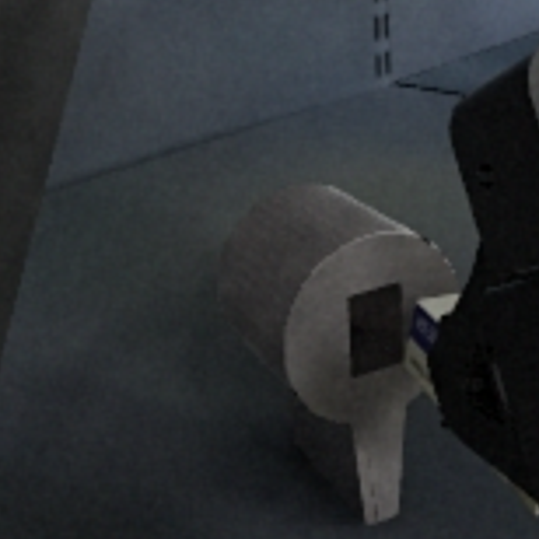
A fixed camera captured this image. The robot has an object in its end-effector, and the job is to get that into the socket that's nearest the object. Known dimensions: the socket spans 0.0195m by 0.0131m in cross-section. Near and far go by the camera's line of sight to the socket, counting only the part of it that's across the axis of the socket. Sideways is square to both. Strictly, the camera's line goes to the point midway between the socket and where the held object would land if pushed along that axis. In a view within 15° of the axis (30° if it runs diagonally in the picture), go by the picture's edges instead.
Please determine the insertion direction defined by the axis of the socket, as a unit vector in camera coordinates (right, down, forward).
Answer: [-0.35, -0.22, 0.91]
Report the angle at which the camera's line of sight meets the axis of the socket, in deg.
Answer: 43°
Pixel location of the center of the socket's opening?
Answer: [376, 330]
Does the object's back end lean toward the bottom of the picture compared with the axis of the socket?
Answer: Yes
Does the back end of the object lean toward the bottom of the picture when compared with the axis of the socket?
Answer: Yes
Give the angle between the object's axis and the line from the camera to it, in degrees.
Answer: 51°
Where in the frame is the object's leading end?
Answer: [429, 329]
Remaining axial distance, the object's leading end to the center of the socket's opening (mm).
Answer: 4 mm
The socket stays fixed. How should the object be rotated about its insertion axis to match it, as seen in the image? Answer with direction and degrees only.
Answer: counterclockwise 6 degrees
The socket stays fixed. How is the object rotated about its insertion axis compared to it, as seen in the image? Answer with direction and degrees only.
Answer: clockwise 6 degrees
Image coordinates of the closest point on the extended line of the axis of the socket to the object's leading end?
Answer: [387, 339]
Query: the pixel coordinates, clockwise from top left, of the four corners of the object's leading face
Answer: [414, 299], [458, 292], [444, 358], [402, 367]
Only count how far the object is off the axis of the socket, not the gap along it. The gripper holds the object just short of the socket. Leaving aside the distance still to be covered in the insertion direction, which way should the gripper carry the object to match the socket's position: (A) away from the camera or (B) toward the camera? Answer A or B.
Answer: B
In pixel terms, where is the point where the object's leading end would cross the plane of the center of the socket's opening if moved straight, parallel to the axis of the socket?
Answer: [417, 321]
